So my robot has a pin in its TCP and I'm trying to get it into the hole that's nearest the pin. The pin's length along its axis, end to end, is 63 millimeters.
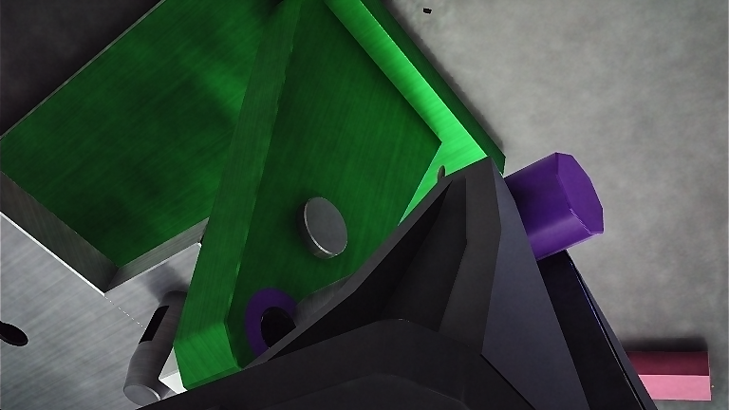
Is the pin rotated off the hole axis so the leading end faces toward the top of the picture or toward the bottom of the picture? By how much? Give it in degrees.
Down, 0.3 degrees
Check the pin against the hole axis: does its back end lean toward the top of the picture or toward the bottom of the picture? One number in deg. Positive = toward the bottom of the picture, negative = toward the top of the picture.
-0.3
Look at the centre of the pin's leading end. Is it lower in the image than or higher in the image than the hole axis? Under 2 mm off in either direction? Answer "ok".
ok
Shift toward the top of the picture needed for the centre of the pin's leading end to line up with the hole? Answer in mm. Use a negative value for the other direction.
0
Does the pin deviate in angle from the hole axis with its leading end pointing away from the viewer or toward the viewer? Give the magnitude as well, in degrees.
Toward, 0.4 degrees
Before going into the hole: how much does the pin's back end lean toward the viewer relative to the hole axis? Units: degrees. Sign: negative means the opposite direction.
-0.4
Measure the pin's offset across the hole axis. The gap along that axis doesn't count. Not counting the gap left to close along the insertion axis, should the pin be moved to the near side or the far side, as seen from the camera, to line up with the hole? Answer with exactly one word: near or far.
near
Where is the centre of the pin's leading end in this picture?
(302, 319)
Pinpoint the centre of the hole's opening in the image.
(279, 331)
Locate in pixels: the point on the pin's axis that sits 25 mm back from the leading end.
(397, 276)
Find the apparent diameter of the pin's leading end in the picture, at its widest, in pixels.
33 px
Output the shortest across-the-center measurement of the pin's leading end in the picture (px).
21 px
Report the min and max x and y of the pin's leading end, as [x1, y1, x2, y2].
[290, 304, 313, 335]
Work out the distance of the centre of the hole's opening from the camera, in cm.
15.9 cm
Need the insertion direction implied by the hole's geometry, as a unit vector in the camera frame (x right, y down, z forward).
[-0.74, 0.39, 0.54]
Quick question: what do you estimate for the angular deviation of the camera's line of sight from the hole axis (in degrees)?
47.7 degrees
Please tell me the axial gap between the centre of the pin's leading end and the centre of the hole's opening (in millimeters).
3 mm
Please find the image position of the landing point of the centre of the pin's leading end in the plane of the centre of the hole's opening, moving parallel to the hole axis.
(292, 323)
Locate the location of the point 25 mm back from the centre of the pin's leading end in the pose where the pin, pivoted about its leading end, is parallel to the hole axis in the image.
(397, 276)
